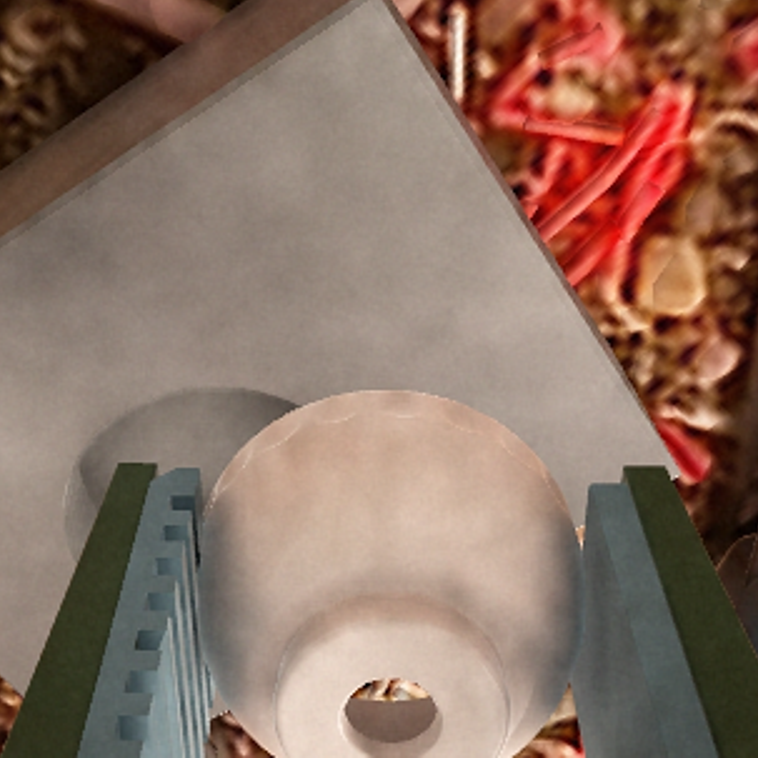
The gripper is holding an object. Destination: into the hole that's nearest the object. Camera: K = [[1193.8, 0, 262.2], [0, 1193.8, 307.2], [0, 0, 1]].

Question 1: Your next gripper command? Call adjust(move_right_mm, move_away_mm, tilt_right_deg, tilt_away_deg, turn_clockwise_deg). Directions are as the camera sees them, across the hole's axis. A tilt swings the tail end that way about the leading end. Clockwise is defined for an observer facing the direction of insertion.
adjust(-17.2, 15.1, 5, 7, 0)

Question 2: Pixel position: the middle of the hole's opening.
[218, 520]

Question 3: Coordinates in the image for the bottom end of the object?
[385, 559]

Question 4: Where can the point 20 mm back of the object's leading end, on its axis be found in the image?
[390, 697]

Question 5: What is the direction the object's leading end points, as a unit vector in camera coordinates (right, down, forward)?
[0.08, -0.34, 0.94]

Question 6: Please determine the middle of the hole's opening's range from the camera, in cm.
14.5 cm

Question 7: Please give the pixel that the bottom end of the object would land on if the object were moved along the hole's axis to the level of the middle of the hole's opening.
[360, 405]
